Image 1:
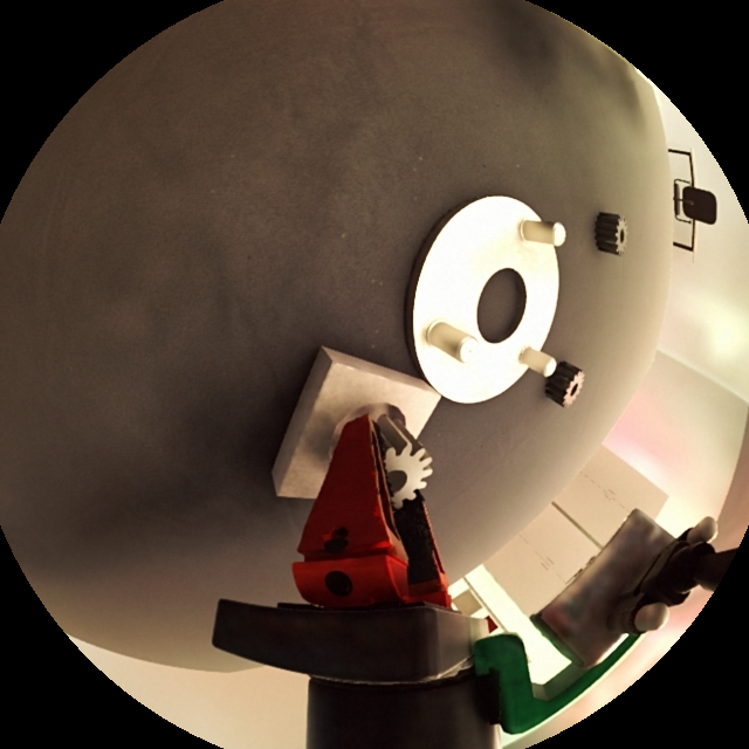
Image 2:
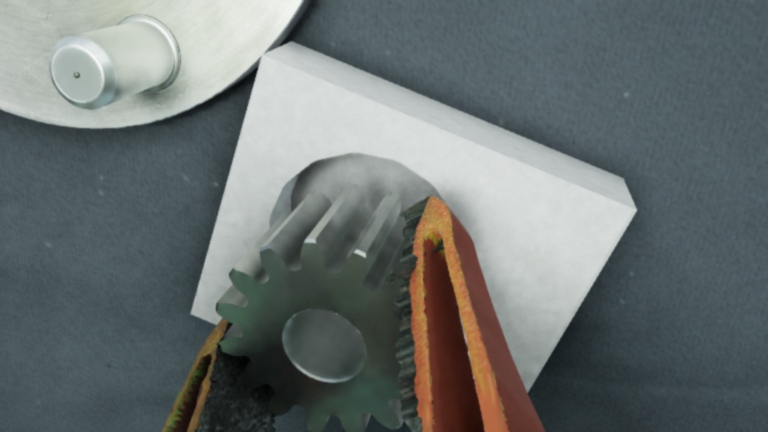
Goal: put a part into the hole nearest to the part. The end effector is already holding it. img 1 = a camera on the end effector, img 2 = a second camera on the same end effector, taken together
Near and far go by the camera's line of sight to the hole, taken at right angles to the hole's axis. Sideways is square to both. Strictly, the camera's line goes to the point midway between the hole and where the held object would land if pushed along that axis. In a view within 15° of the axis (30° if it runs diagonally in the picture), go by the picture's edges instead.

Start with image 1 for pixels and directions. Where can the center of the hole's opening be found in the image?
[369, 438]
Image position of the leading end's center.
[369, 450]
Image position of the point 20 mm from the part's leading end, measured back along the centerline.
[386, 475]
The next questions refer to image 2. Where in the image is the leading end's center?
[362, 276]
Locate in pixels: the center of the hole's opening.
[362, 247]
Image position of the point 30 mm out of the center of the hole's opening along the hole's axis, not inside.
[326, 318]
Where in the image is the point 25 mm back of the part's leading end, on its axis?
[324, 344]
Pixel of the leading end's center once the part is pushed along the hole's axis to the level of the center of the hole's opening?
[369, 261]
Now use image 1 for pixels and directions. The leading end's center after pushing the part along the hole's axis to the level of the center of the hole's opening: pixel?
[363, 441]
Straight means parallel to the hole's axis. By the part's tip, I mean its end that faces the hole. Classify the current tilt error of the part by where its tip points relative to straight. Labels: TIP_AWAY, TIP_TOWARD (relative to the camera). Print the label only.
TIP_AWAY
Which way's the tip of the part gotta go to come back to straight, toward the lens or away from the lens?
Toward
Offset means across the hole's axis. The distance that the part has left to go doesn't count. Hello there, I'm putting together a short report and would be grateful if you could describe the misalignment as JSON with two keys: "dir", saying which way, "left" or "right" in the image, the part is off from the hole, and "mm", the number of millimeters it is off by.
{"dir": "left", "mm": 3.6}
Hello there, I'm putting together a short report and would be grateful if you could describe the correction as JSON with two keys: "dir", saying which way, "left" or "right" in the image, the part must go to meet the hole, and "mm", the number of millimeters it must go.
{"dir": "right", "mm": 3.6}
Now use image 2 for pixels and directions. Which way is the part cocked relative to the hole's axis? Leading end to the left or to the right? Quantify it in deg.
Right, 2°
